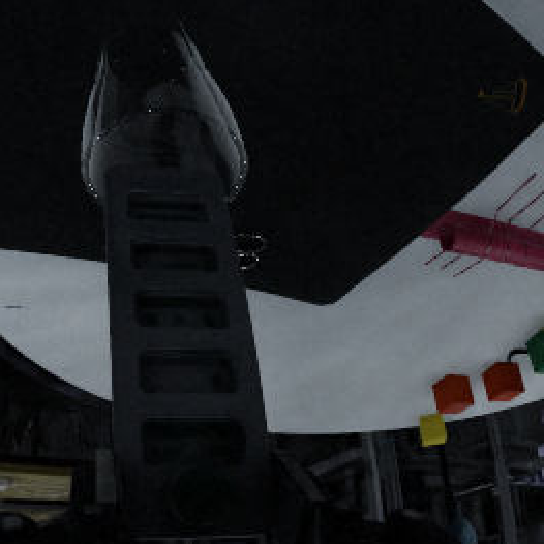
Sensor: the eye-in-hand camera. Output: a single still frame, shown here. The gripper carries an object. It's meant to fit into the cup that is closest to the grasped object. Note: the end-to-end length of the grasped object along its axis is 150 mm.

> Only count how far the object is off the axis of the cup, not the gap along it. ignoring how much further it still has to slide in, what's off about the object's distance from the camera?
it's too close

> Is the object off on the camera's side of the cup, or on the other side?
the camera's side

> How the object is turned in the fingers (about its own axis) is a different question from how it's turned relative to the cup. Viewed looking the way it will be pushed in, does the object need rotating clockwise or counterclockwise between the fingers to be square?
counterclockwise

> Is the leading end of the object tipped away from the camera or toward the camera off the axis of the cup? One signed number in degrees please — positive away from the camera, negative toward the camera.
+0.9

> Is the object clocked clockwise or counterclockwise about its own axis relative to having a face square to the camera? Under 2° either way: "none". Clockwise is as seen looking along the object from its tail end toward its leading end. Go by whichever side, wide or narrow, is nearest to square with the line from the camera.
Clockwise

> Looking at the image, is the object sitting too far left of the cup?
Yes
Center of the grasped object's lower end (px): [161, 169]
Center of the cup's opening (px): [165, 172]
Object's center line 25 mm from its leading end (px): [167, 211]
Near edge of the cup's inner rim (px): [155, 114]
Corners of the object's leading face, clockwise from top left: [110, 163], [211, 169], [209, 177], [109, 171]
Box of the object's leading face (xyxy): [109, 163, 211, 177]
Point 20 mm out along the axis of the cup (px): [169, 202]
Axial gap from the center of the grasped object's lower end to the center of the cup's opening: 17.1 mm
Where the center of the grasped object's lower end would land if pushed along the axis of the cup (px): [157, 144]
